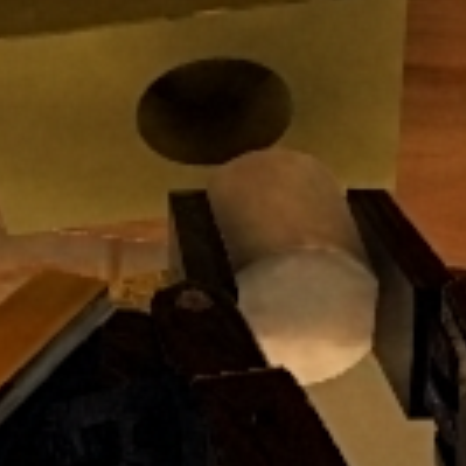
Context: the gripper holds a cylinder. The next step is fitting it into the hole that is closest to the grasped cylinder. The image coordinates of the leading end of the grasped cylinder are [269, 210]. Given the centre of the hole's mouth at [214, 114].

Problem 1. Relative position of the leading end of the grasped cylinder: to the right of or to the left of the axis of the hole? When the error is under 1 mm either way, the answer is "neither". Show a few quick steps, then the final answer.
Leading end at [269, 210], hole at [214, 114]
Gap along the axis ≈ 16.6 mm
Pushed straight in, it lands at [256, 145]
Its miss has a component of 36.5 px right
Scale that way ≈ 4.87 px/mm
Offset = 36.5 / 4.87 = 7.5 mm
Answer: Right
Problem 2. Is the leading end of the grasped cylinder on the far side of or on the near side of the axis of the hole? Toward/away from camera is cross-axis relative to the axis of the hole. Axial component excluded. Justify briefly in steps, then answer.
Leading end at [269, 210], hole at [214, 114]
Gap along the axis ≈ 16.6 mm
Pushed straight in, it lands at [256, 145]
Its miss has a component of 36.4 px to the far side
Scale that way ≈ 3.27 px/mm
Offset = 36.4 / 3.27 = 11.1 mm
Answer: Far side
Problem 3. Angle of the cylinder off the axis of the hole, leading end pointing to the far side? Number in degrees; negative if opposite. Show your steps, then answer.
If it were straight, the cylinder would be seen about 54° from end-on
It's seen about 37° from end-on
Its tail end leans 54 - 37 = 17° to the near side, so its leading end points to the far side
Answer: 17
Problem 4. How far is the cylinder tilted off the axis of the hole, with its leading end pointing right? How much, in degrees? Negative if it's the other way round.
-3
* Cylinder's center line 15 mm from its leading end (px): [284, 261]
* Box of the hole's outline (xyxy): [136, 57, 294, 166]
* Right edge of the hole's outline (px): [293, 102]
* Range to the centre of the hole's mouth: 18.2 cm
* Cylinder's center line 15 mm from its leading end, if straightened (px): [282, 279]
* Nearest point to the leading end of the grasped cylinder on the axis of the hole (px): [224, 180]
